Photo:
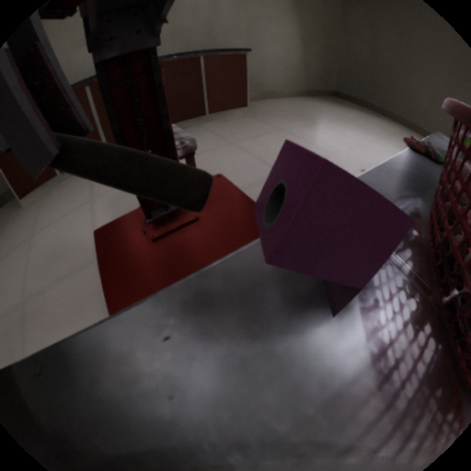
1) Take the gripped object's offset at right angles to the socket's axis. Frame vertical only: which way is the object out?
Toward the bottom
